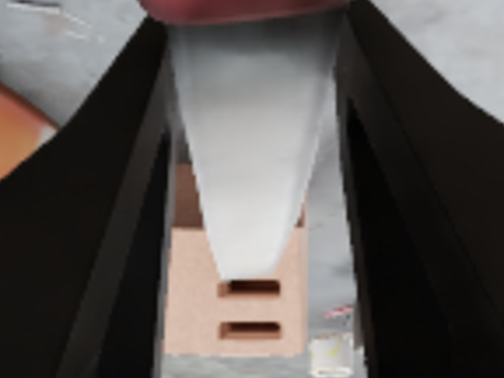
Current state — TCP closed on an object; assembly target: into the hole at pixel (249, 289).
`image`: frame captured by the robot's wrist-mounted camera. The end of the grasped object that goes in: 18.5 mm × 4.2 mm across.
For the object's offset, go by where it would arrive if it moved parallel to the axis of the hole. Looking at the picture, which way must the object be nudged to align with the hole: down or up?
Down
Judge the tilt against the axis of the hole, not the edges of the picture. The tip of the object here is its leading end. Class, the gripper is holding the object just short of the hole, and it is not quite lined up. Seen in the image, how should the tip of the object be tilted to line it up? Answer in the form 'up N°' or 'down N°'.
up 13°
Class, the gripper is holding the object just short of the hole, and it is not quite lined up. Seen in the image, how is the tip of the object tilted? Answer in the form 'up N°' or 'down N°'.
down 13°
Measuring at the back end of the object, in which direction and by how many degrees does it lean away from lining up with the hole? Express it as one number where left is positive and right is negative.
-7°
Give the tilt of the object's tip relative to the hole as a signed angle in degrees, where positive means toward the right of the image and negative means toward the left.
-7°
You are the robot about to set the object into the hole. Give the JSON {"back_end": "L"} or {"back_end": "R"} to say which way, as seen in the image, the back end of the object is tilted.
{"back_end": "R"}
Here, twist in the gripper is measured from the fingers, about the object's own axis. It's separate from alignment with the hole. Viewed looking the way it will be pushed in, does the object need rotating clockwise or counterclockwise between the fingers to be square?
clockwise
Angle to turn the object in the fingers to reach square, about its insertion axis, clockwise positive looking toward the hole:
+8°
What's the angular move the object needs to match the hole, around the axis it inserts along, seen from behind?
9 degrees clockwise
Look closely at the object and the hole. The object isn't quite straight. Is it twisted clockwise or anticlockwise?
anticlockwise
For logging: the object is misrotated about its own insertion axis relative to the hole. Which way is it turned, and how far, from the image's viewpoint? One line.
counterclockwise 9 degrees
